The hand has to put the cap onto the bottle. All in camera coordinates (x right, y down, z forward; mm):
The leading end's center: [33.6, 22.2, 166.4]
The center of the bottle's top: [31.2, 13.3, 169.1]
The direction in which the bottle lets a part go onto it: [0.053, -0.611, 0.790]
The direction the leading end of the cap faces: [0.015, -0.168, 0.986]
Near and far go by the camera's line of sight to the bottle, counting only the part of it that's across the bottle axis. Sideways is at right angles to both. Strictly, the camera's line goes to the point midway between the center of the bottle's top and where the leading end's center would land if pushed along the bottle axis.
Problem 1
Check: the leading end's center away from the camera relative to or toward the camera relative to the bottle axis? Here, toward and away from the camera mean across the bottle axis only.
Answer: Away
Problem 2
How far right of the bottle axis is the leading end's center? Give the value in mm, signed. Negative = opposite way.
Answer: +1.6
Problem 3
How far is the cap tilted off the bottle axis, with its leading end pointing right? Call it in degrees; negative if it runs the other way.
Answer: -8
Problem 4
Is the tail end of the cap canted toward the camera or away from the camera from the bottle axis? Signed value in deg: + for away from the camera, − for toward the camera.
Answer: -27
